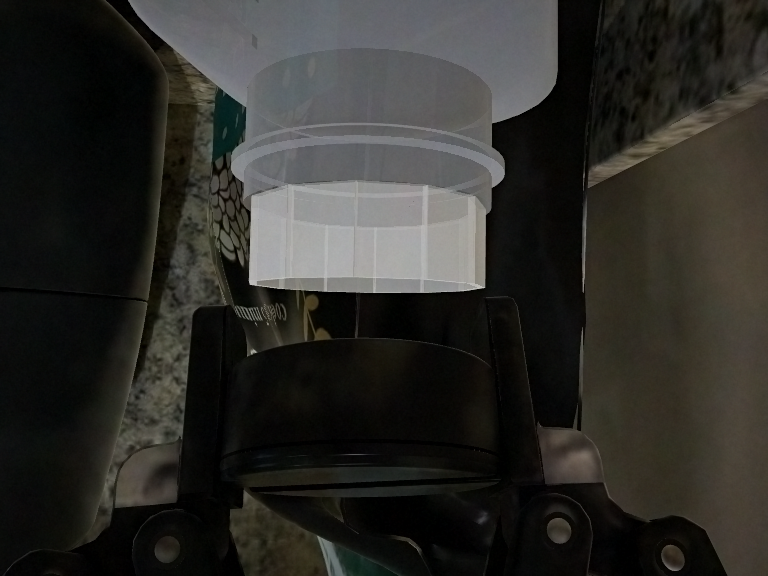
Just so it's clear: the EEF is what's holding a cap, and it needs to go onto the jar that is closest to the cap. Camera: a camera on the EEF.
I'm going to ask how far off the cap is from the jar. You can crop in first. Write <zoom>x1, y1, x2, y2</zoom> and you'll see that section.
<zoom>200, 160, 590, 550</zoom>
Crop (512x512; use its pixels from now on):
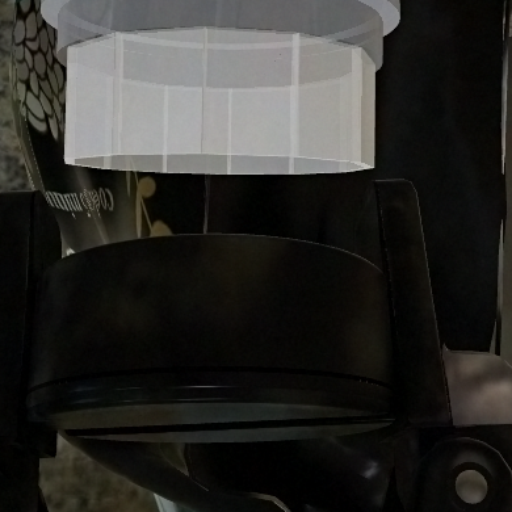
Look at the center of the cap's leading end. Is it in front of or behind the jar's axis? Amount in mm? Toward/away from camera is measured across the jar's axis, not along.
Unclear from this view: probably between 7.0 mm in front and 6.0 mm behind. A closer look or another angle would help.
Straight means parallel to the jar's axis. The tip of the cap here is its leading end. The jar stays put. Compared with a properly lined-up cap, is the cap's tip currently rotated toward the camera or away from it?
The tip is rotated 21° away from the camera.
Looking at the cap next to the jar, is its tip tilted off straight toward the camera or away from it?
Its tip is tilted off away from the camera.
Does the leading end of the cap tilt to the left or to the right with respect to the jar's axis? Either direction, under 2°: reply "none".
none
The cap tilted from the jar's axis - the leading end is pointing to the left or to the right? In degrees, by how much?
1° left
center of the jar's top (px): [218, 165]
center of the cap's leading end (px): [213, 288]
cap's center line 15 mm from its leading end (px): [213, 388]
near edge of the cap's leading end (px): [213, 231]
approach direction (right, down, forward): [0.02, -1.00, 0.06]
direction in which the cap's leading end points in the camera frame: [-0.01, -0.91, 0.41]
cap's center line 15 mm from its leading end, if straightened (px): [211, 387]
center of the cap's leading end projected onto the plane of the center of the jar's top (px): [215, 167]
